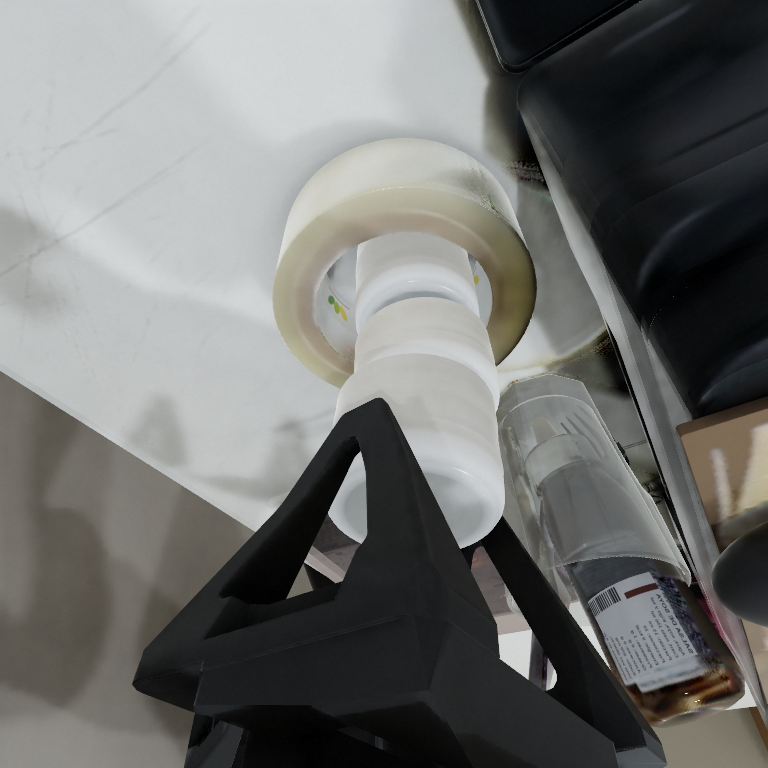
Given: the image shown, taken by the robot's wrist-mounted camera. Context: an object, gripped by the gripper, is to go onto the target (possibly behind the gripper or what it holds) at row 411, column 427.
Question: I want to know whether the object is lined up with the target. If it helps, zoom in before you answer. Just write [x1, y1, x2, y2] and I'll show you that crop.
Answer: [230, 230, 520, 520]
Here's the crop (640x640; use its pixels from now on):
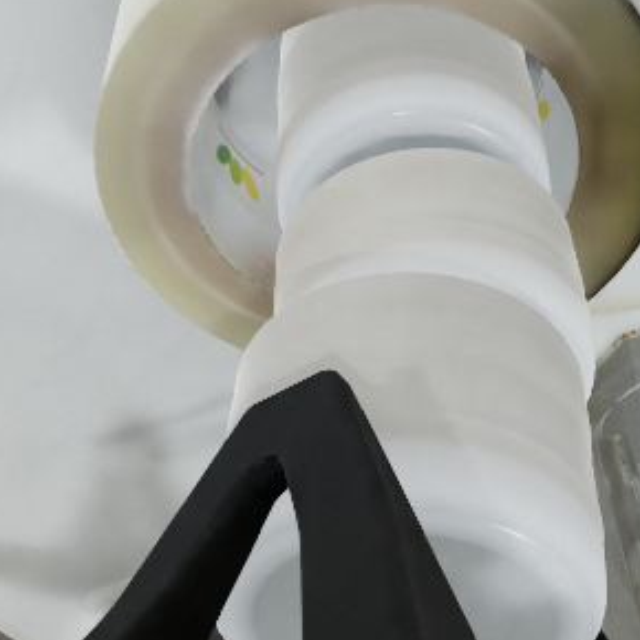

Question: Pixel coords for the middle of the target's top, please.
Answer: [436, 401]

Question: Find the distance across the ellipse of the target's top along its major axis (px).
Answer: 309 px

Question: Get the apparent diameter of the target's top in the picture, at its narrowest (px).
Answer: 201 px

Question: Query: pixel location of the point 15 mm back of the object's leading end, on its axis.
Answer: [406, 480]

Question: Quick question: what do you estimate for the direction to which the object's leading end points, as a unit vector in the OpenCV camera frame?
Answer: [0.06, -0.69, 0.72]

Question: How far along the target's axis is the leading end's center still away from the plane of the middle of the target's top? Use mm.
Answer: 6 mm

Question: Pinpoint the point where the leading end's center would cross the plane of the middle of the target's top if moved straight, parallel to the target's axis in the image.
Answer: [406, 375]

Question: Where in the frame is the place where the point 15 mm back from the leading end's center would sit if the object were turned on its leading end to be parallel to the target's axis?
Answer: [413, 483]

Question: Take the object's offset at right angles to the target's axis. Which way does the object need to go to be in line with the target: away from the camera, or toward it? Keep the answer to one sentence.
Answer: It needs to go away from the camera.

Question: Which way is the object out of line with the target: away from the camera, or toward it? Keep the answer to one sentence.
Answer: It is out of line toward the camera.

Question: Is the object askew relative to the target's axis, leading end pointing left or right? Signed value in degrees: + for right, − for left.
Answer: 4

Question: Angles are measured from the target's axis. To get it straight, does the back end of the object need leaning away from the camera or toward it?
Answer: Away from the camera

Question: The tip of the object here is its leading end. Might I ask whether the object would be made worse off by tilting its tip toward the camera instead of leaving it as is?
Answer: No

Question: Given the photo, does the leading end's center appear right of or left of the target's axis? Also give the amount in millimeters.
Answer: Left, 4 mm

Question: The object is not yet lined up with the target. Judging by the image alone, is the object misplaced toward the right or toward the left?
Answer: Toward the left
